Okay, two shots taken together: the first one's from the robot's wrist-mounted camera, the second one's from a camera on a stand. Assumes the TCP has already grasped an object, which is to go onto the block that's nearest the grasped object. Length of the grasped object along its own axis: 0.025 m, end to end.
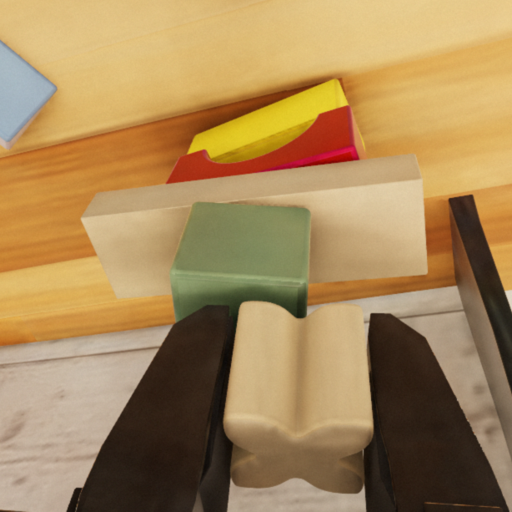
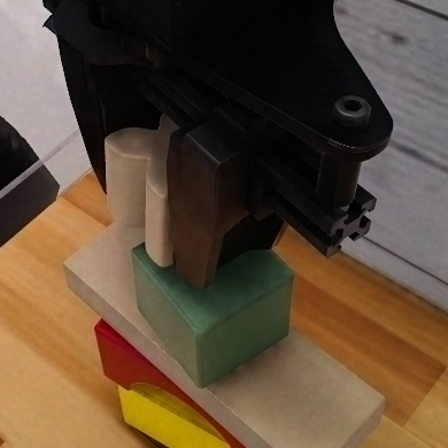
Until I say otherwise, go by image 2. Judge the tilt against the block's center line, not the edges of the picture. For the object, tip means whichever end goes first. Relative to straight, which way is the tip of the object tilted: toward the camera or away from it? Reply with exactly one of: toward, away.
toward

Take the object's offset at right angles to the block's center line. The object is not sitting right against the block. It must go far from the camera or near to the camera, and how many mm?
Near to the camera, by 10.0 mm.

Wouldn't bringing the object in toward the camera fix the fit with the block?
Yes

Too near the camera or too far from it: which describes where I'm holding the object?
Too far from it.

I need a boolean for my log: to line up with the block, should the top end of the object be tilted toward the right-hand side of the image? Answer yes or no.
no

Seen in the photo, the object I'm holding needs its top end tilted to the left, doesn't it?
Yes

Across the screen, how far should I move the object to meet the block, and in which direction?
8.9 mm to the right

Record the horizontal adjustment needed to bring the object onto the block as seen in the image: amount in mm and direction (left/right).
8.9 mm right
